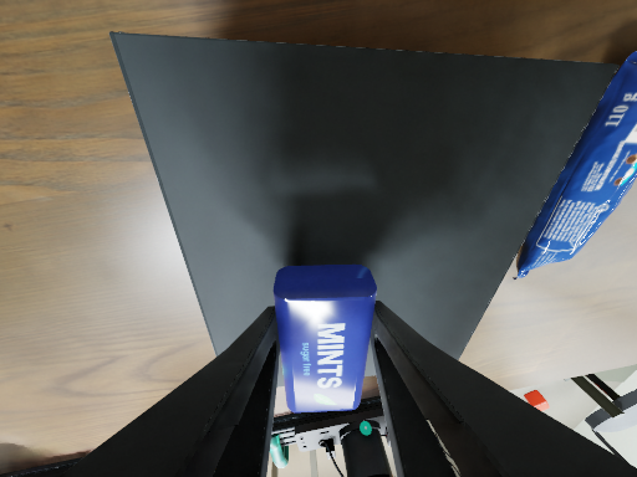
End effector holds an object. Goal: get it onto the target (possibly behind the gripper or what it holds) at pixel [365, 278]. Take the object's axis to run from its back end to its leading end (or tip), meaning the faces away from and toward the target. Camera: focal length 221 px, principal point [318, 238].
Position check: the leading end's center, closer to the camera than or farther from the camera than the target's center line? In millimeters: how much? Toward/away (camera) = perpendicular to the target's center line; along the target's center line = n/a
farther, 7.3 mm
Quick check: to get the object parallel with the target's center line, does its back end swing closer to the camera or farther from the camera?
farther
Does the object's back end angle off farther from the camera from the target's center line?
no
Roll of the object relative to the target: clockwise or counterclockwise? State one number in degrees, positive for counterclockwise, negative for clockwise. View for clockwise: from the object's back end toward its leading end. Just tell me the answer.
1
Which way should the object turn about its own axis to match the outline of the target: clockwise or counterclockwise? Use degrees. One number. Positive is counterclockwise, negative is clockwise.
-1
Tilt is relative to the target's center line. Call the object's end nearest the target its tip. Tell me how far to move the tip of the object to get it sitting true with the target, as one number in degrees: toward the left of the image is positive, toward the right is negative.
4°
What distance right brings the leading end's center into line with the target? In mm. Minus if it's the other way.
30.0
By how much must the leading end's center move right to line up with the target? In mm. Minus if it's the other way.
30.0
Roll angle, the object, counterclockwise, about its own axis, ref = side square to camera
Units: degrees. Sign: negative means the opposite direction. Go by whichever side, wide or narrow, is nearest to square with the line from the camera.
-3
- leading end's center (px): [322, 325]
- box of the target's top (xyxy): [104, 28, 625, 393]
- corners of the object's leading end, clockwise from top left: [282, 265], [362, 263], [351, 370], [292, 372]
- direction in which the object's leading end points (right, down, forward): [-0.04, -0.45, 0.89]
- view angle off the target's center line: 44°
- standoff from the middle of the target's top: 16.4 mm
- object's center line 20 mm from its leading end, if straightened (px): [328, 363]
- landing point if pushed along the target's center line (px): [318, 302]
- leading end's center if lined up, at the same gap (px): [375, 299]
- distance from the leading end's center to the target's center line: 30.8 mm
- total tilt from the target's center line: 5°
